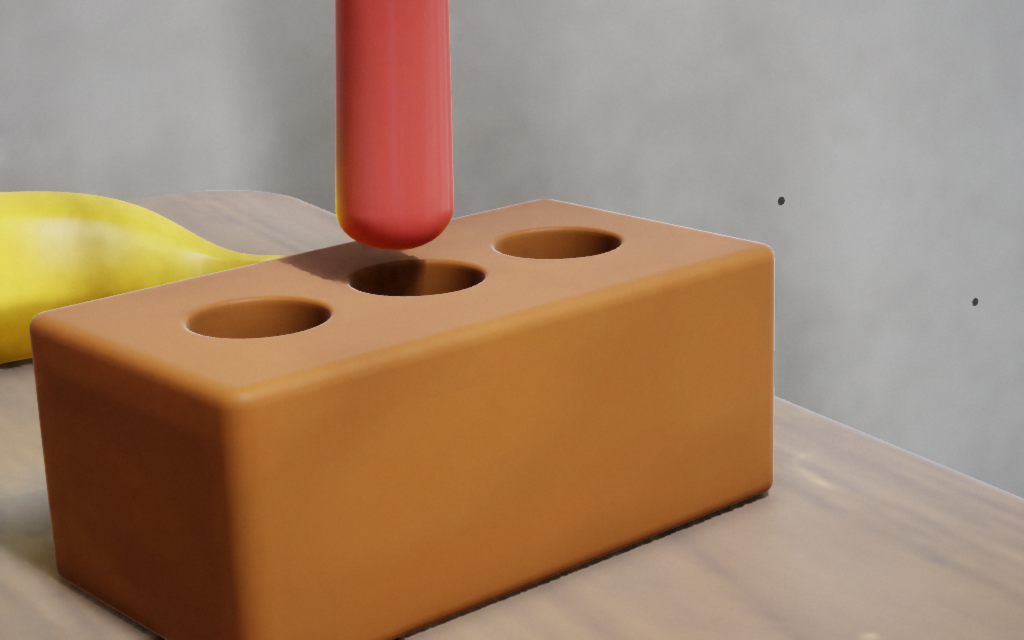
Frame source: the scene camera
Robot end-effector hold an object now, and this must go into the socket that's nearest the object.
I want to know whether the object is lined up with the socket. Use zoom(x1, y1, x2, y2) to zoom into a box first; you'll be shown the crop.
zoom(230, 10, 640, 420)
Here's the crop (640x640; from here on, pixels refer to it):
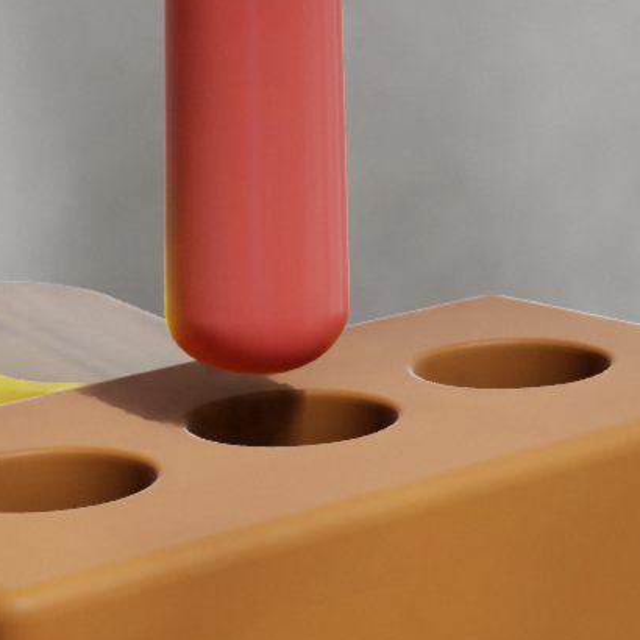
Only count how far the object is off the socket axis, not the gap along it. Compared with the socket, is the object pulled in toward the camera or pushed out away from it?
Pushed out
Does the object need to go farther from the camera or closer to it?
Closer to the camera, by 0.9 mm.
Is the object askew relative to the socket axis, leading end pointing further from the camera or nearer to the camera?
Nearer
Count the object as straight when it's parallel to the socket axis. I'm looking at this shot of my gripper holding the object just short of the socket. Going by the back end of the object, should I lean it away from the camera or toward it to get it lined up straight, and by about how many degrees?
Toward the camera, 6°
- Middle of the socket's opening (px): (291, 418)
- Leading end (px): (258, 372)
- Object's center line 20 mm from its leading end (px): (248, 159)
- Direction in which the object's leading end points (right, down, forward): [0.03, 0.99, 0.16]
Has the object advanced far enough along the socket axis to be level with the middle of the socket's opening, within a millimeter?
No
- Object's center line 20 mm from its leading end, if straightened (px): (248, 161)
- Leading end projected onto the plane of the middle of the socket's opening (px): (260, 417)
